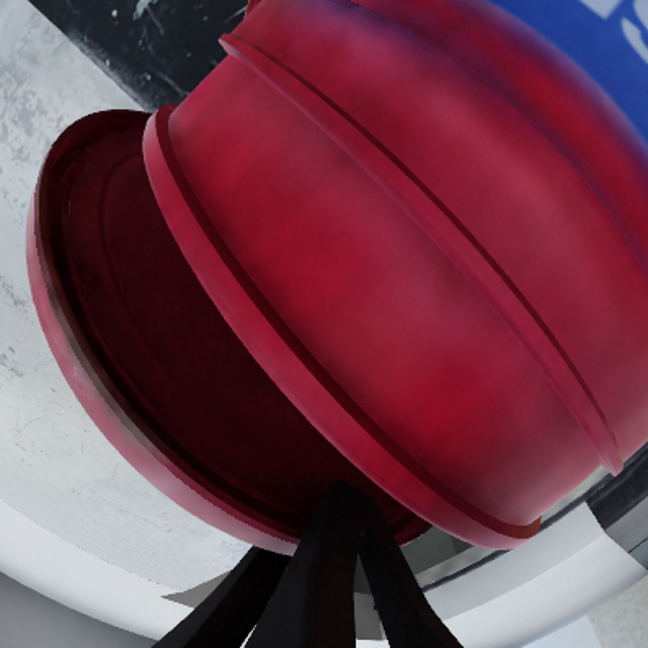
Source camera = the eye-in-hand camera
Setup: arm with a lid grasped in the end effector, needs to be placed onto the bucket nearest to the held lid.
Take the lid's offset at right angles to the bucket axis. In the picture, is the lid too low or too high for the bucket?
It's too high in the picture.

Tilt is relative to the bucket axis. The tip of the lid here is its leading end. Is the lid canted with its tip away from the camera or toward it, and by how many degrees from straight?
Tip toward the camera, 6°

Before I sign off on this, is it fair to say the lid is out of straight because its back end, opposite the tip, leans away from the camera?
Yes
